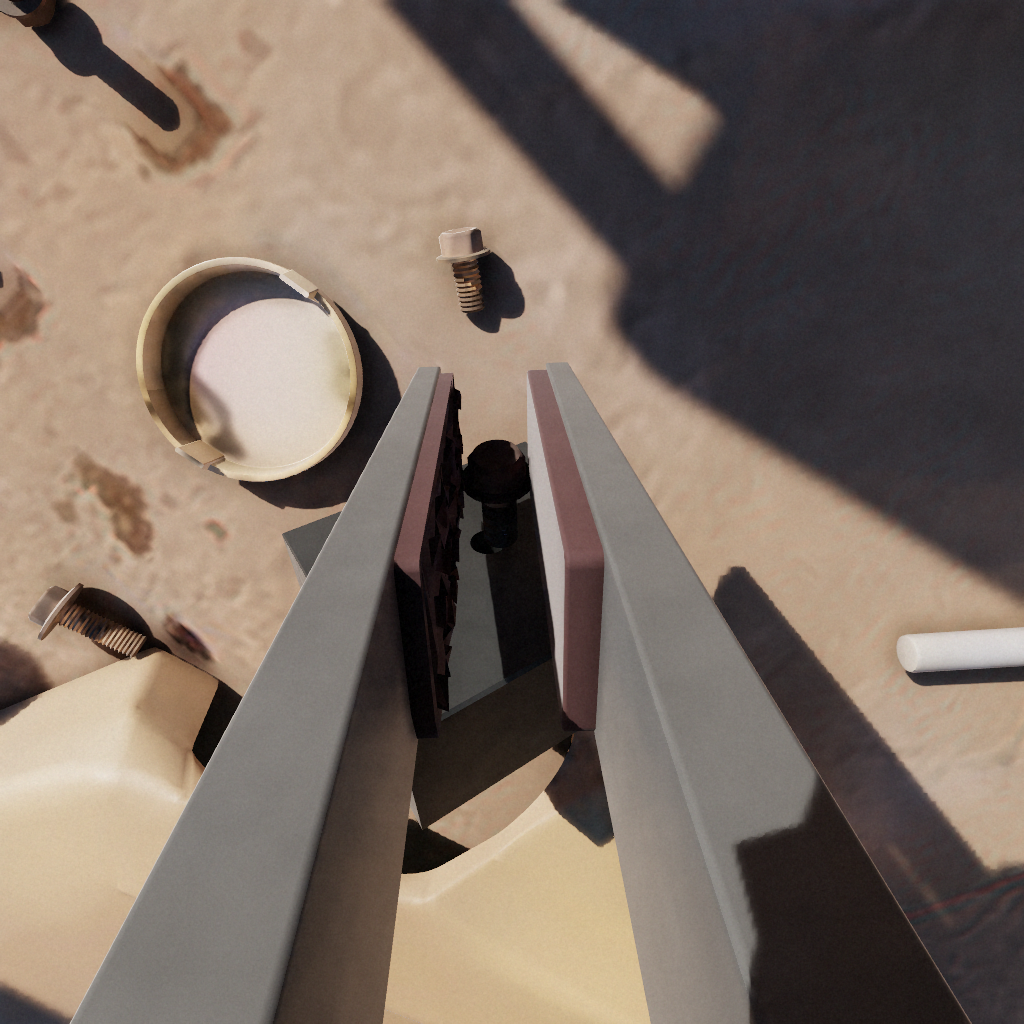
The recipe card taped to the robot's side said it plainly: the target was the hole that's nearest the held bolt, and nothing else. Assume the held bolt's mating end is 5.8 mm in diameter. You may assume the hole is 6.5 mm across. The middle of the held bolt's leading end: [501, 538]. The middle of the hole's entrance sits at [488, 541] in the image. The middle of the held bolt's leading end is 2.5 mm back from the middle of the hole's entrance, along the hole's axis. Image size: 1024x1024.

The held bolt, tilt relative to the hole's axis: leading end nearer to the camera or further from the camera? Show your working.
If it were straight, the held bolt would be seen about 49° from end-on
It's seen about 45° from end-on
Its rear end leans 49 - 45 = 4° nearer to the camera, so its leading end points further from the camera
=> Further
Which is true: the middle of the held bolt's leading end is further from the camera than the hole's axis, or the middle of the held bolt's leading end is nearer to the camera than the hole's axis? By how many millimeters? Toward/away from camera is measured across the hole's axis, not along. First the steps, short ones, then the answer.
Leading end at [501, 538], hole at [488, 541]
Gap along the axis ≈ 2.5 mm
Pushed straight in, it lands at [501, 549]
Its miss has a component of 8.3 px nearer to the camera
Scale that way ≈ 3.75 px/mm
Offset = 8.3 / 3.75 = 2.2 mm
=> Nearer, 2.2 mm
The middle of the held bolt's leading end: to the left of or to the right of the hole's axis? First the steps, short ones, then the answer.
Leading end at [501, 538], hole at [488, 541]
Gap along the axis ≈ 2.5 mm
Pushed straight in, it lands at [501, 549]
Its miss has a component of 12.8 px to the right
Scale that way ≈ 5.66 px/mm
Offset = 12.8 / 5.66 = 2.3 mm
=> Right
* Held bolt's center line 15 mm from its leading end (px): [497, 470]
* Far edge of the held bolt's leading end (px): [500, 526]
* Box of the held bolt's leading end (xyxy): [484, 526, 517, 550]
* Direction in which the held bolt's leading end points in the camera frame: [0.03, 0.74, 0.68]
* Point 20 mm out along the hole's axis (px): [481, 446]
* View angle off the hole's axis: 49 degrees
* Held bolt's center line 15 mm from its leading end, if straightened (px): [497, 466]
